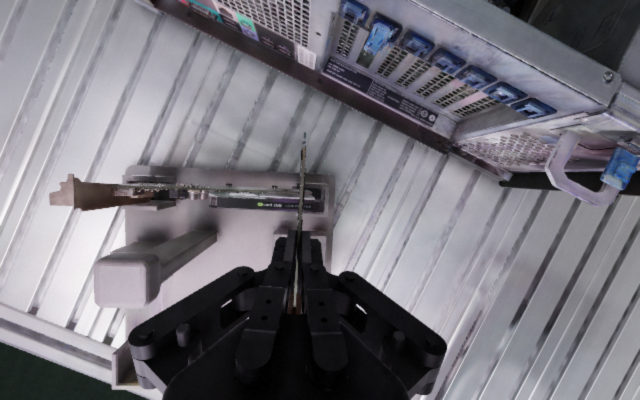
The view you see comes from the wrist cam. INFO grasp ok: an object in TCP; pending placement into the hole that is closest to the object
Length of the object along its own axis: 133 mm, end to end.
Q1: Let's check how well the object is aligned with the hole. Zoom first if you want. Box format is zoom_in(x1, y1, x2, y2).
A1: zoom_in(180, 160, 410, 390)
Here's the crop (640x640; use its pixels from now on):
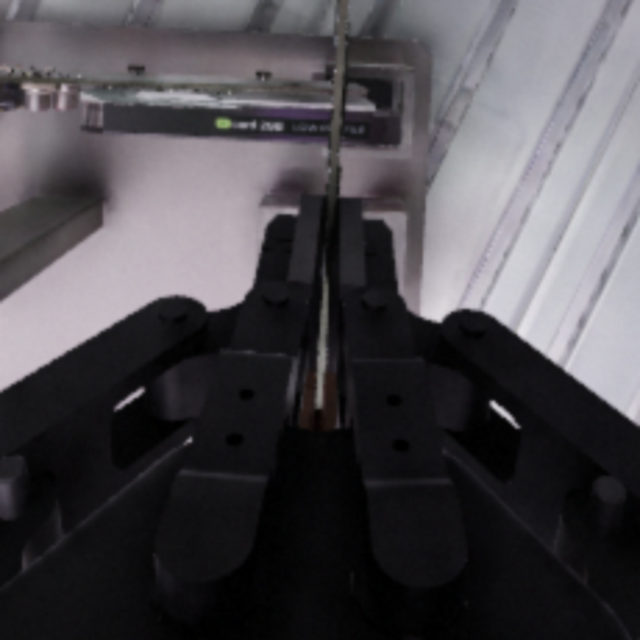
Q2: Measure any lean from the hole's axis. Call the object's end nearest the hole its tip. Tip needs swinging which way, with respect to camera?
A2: Toward the camera.
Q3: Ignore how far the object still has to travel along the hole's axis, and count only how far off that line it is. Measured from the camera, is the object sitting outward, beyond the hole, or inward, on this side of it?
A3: Inward
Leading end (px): [320, 360]
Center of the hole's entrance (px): [317, 411]
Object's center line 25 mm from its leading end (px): [324, 307]
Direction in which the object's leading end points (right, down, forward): [-0.09, 0.77, 0.63]
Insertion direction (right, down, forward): [-0.07, 0.93, 0.36]
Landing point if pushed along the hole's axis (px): [317, 425]
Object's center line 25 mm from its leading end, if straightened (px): [325, 287]
